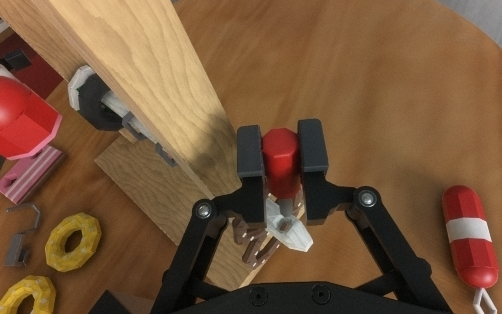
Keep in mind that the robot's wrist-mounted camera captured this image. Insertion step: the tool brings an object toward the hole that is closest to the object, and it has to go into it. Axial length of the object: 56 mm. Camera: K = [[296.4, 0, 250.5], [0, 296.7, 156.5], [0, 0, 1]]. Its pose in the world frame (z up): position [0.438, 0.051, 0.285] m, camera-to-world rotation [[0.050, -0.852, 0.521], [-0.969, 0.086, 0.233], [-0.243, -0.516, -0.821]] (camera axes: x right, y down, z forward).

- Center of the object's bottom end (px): (286, 214)
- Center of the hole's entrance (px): (282, 223)
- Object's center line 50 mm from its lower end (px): (280, 151)
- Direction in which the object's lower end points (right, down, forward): [0.14, 0.60, 0.79]
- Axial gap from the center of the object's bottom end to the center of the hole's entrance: 10.4 mm
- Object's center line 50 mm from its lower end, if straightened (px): (265, 163)
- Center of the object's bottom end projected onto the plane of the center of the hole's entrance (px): (289, 222)

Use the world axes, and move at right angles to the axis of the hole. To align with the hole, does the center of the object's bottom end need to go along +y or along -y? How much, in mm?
+y, 3.5 mm

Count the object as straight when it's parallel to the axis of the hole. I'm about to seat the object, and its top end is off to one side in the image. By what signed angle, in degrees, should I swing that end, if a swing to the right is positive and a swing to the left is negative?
-7.5°

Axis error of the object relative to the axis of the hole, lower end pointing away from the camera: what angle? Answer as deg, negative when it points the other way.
-2.6

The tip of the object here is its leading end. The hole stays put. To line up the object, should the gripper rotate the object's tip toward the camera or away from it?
Rotate the tip 2.6° away from the camera.

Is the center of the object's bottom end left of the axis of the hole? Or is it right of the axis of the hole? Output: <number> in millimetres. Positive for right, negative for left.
3.5

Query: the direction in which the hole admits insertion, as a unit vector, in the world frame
[0.00, 0.00, -1.00]

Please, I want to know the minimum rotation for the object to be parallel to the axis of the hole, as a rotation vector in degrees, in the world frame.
[-6, -5, 0]

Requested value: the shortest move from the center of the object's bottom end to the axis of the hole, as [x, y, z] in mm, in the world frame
[-0.6, 3.5, 0.0]
